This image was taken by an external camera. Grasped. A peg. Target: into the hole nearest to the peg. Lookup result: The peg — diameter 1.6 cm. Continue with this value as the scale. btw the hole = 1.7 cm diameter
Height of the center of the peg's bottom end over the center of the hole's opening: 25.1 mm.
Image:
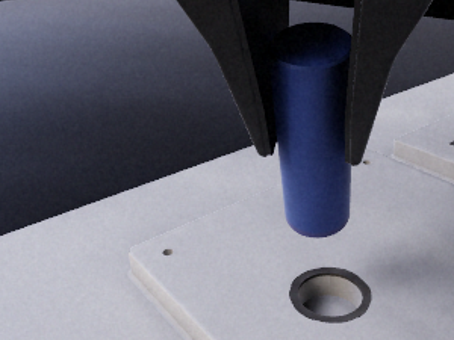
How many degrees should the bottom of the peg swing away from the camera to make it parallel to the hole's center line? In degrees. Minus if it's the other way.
-18
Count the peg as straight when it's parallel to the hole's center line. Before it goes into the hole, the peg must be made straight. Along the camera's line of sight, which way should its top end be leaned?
Away from the camera
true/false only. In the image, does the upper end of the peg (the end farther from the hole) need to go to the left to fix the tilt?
false
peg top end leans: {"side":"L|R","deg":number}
{"side":"L","deg":2}
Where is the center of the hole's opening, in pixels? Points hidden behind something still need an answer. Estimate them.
x=330, y=293
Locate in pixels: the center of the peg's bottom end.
x=317, y=213
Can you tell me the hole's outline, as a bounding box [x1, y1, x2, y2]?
[298, 272, 362, 316]
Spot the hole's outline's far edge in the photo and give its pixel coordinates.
x=330, y=272
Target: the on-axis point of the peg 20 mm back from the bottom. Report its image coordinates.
x=315, y=155
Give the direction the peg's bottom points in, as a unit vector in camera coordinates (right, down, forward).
[0.10, 0.73, 0.68]
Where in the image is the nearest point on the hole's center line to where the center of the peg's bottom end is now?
x=332, y=213
